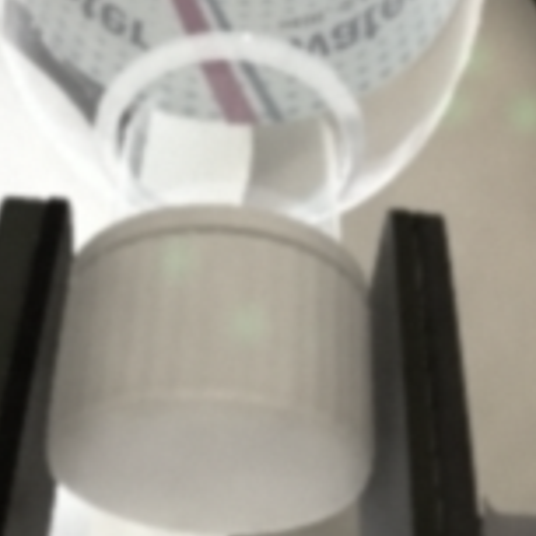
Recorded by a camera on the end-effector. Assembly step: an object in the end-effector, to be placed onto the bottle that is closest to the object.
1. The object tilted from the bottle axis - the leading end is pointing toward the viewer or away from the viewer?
Toward
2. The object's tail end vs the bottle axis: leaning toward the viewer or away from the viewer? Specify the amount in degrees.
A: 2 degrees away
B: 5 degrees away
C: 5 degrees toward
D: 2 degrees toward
B
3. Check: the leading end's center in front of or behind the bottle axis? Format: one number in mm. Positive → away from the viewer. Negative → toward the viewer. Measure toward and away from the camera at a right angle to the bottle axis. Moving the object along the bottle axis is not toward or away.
-0.6
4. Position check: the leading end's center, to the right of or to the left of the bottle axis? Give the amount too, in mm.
0.4 mm left
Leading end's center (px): (216, 300)
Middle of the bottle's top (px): (222, 266)
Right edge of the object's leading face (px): (366, 305)
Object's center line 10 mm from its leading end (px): (211, 394)
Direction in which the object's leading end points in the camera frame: [0.03, -0.68, 0.73]
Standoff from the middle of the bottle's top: 4.6 mm
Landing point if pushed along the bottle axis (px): (218, 262)
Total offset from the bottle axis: 0.7 mm
